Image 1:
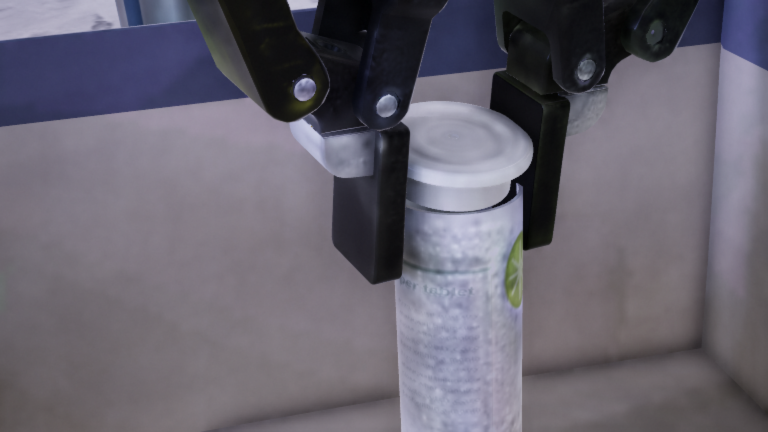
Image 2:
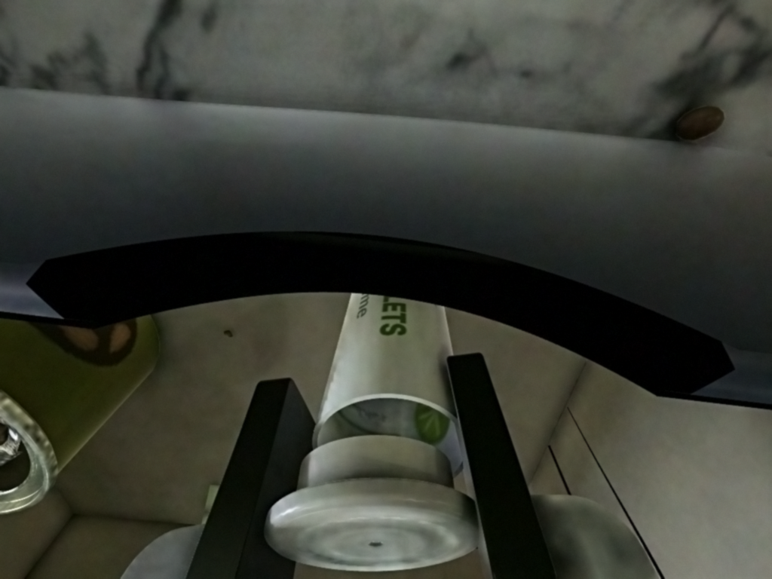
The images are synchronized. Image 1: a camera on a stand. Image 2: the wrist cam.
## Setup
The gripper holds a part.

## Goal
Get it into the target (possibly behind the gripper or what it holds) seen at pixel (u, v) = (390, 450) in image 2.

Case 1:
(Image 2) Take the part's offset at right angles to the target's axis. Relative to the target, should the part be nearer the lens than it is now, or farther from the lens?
Nearer
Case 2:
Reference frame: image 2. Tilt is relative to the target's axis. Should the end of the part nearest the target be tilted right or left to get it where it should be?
right
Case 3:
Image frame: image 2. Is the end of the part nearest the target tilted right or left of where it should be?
left
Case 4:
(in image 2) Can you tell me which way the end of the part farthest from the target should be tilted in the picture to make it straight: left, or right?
Left
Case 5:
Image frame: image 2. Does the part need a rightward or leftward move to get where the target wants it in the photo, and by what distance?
Rightward, 2.4 mm
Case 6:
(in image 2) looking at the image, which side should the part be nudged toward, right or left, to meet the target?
right
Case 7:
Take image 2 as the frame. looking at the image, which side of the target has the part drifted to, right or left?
left
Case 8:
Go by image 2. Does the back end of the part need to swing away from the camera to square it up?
No
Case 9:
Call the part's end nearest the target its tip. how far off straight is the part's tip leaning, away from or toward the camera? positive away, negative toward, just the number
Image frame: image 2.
-10°
